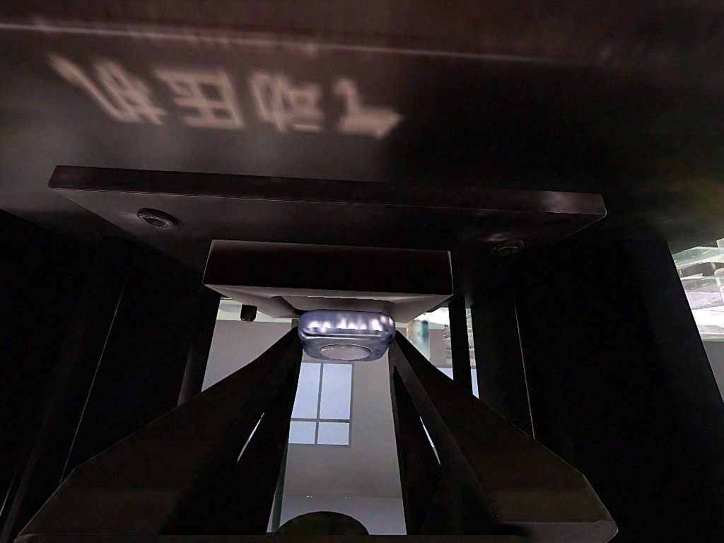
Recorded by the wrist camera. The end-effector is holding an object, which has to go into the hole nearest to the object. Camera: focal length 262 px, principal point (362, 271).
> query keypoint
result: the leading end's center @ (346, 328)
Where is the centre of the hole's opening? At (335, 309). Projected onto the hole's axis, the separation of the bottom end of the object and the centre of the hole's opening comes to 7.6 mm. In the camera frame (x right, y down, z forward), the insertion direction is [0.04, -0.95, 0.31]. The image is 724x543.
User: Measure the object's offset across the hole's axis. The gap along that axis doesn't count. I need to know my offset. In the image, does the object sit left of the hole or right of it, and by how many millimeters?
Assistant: Right of it, 5 mm
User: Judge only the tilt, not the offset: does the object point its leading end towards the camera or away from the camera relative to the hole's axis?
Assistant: Away
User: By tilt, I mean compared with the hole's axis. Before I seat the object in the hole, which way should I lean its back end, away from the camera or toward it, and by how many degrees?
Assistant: Away from the camera, by 14 degrees.
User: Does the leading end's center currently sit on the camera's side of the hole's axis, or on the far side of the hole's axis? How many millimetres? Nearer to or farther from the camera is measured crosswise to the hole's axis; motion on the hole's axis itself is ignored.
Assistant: Can't tell exactly from this view: probably between 4 mm to the camera's side and 8 mm to the far side. I'd look again from closer, or from another side.
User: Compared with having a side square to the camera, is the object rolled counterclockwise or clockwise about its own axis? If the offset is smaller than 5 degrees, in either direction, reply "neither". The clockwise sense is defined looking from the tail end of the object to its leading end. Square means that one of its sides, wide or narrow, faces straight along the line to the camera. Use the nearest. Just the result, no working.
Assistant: neither
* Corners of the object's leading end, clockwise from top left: (298, 306), (398, 311), (380, 344), (307, 340)
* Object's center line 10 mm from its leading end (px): (345, 350)
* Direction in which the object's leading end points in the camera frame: [0.02, -0.85, 0.52]
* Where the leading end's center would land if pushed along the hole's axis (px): (347, 311)
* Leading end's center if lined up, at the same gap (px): (334, 327)
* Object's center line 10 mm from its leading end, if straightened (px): (345, 351)
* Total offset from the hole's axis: 6 mm
